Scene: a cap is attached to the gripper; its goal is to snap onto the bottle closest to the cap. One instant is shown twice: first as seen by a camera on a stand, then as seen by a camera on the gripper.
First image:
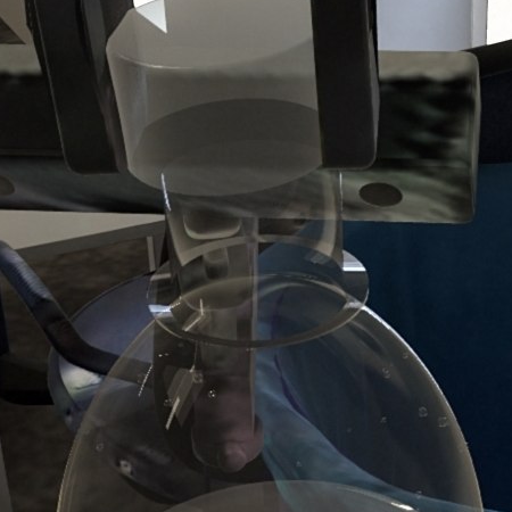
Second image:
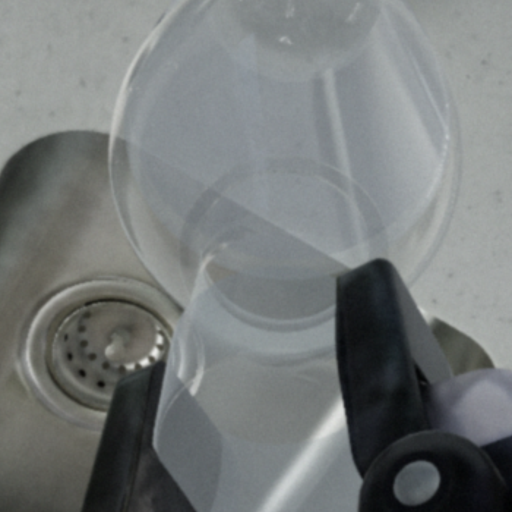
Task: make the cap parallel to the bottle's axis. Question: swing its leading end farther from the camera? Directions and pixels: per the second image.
yes
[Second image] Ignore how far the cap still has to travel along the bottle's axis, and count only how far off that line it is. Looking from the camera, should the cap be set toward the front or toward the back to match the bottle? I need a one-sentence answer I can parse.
It should be set toward the front.
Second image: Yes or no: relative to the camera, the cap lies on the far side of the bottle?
Yes
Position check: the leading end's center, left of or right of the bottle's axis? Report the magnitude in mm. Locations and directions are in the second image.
0.1 mm left
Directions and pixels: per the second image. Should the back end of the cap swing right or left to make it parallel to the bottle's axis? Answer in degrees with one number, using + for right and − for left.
-1
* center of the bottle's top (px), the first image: (258,279)
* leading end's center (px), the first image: (232,143)
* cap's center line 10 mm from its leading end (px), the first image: (223,77)
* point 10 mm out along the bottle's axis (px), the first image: (254,219)
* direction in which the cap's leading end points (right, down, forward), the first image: [0.04, 0.85, 0.52]
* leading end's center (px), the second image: (280,359)
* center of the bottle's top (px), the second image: (284,260)
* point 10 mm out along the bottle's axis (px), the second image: (283,289)
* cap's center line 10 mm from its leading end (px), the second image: (278,408)
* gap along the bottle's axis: 23.2 mm
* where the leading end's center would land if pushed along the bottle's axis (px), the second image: (283,281)
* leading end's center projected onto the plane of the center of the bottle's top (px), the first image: (242,290)
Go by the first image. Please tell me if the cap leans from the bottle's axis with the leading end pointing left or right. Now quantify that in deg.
3° right
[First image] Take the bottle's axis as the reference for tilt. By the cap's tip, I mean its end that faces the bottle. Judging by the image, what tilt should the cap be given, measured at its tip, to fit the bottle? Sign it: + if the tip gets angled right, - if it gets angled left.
-3°
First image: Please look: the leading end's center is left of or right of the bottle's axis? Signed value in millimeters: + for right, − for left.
-2.4
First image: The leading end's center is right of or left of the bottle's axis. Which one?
left
